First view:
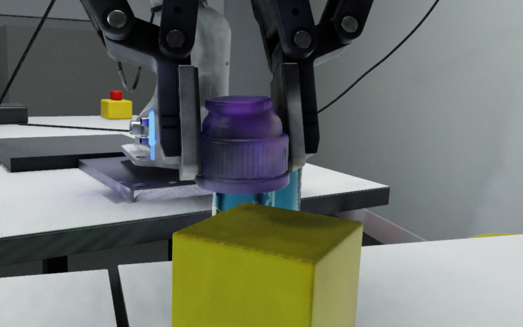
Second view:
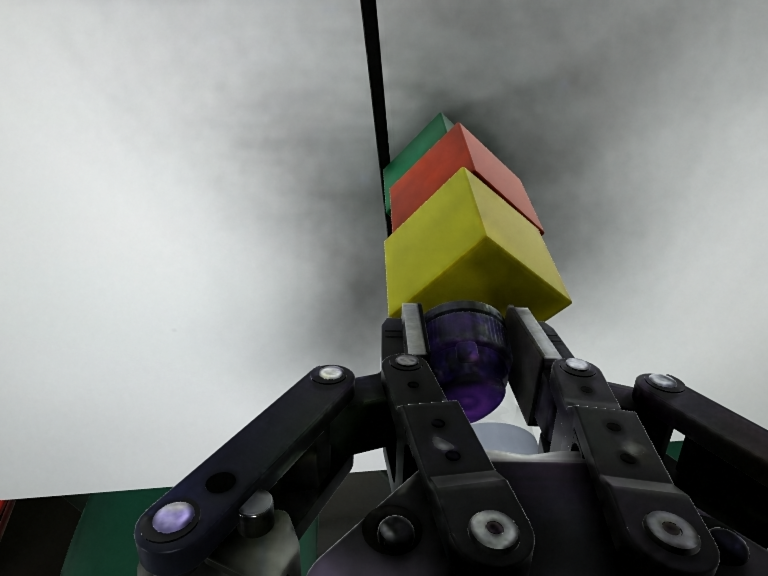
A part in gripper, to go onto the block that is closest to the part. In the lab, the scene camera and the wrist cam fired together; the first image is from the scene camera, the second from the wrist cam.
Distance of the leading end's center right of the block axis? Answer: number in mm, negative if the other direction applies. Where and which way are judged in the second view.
-8.8
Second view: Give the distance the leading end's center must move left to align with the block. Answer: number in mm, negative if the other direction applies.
-8.8
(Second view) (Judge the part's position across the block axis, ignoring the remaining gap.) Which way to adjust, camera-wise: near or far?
Far.
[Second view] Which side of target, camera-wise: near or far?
Near.
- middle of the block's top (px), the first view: (273, 226)
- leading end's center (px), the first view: (242, 182)
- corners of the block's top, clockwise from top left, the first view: (170, 231), (244, 200), (364, 221), (314, 263)
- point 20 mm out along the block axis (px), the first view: (276, 169)
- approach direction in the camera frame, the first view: [-0.04, 0.98, 0.18]
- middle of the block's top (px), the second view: (480, 311)
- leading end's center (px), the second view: (459, 331)
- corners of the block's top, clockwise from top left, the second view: (387, 318), (486, 235), (574, 303), (476, 369)
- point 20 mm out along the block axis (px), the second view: (490, 351)
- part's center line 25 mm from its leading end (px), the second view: (467, 392)
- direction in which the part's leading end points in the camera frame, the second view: [0.01, -0.69, 0.73]
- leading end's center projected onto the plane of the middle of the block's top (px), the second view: (453, 302)
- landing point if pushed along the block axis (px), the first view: (241, 223)
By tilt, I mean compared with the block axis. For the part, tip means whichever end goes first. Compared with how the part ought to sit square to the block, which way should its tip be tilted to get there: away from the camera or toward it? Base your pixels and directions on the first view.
Toward it
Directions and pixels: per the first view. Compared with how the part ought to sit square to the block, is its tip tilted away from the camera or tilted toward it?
Away from the camera
